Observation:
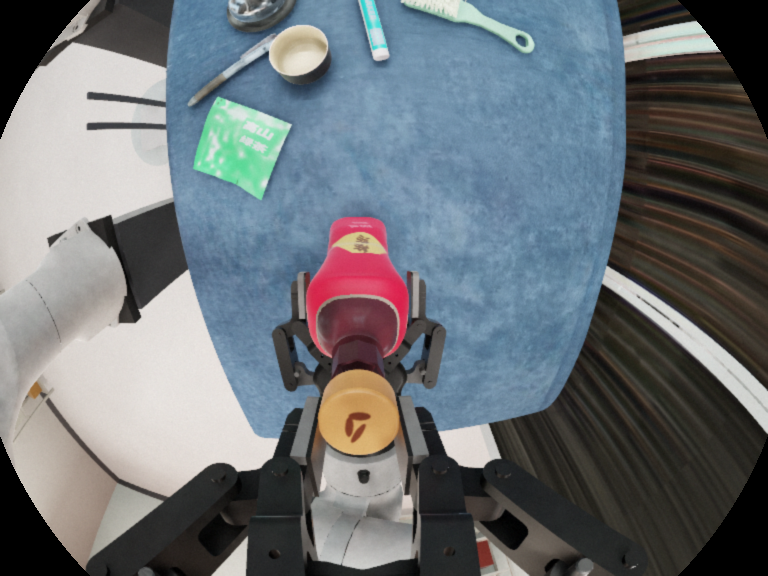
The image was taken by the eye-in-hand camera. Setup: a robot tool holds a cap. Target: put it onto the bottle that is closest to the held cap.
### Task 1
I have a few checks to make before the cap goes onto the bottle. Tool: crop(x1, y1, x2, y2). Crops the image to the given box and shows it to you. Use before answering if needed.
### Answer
crop(250, 290, 430, 470)
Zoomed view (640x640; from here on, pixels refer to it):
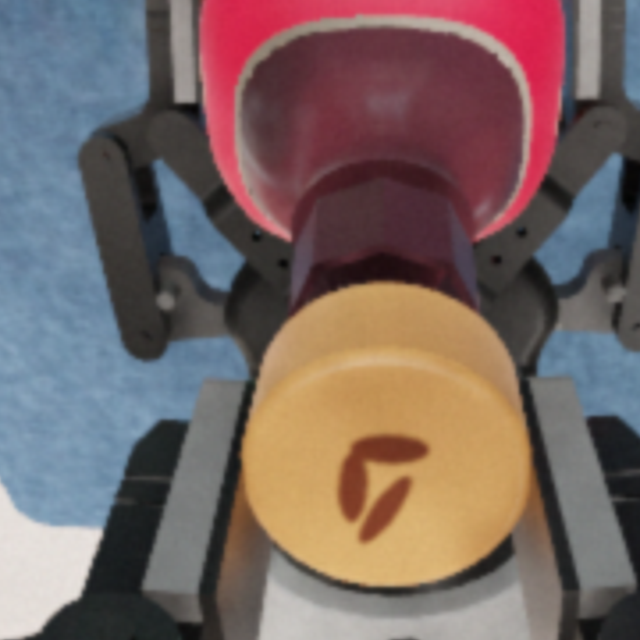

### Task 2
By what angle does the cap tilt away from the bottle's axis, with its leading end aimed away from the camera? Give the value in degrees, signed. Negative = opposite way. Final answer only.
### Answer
20

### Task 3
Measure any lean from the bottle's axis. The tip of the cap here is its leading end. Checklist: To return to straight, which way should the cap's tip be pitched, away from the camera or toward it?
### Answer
The tip should be pitched 20° toward the camera.

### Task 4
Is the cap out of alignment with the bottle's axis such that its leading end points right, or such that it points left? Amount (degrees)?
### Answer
right, 1°

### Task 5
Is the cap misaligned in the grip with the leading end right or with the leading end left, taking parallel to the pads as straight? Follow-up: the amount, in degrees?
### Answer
right, 1°

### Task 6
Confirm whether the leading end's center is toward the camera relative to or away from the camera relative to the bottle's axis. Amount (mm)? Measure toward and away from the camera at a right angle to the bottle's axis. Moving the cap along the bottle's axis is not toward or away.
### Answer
toward, 2 mm

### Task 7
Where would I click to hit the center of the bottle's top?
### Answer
[384, 315]

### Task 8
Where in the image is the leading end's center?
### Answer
[388, 399]

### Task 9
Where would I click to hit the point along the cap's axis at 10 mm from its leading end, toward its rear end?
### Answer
[387, 442]

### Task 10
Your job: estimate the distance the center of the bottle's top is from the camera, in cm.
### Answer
13.4 cm

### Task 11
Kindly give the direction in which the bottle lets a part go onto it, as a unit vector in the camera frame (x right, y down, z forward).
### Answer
[-0.08, -0.44, 0.90]

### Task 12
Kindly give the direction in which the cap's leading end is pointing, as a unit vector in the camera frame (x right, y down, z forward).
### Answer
[-0.07, -0.09, 0.99]

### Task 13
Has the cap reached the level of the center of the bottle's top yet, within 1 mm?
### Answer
no

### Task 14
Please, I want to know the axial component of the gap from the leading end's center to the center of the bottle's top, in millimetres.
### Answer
17 mm

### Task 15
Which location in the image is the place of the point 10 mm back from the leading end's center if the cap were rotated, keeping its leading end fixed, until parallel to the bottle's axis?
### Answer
[389, 466]

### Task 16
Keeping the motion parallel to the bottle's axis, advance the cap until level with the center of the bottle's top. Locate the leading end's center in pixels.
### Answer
[386, 302]
